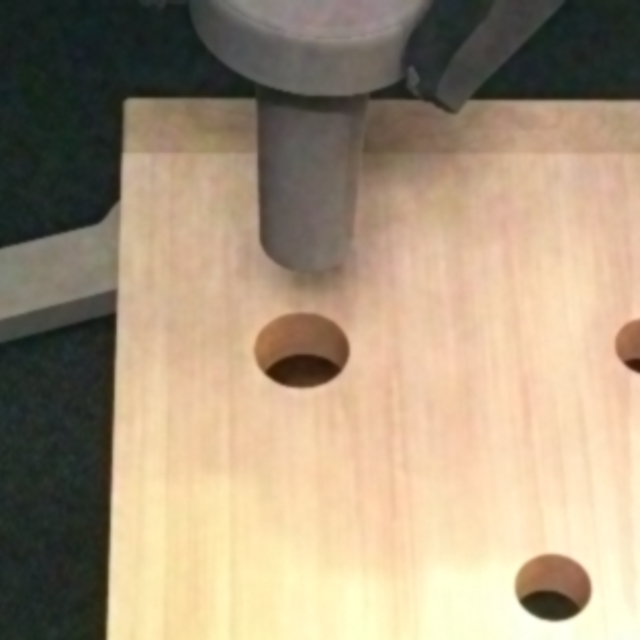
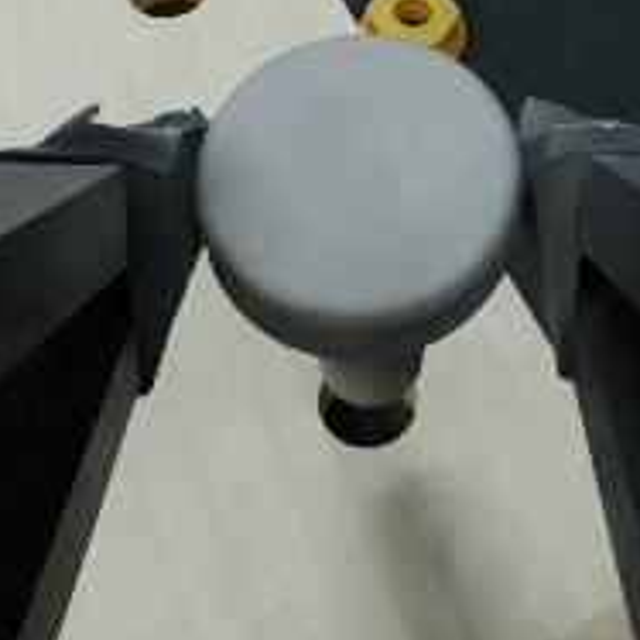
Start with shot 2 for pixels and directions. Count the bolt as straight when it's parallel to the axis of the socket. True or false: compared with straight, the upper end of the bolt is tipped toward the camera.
True
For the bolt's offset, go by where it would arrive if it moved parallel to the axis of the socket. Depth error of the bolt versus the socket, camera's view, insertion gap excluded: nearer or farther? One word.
nearer
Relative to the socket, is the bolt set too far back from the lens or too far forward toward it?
Too far forward toward the lens, 4.2 mm.
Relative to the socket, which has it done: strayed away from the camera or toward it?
toward
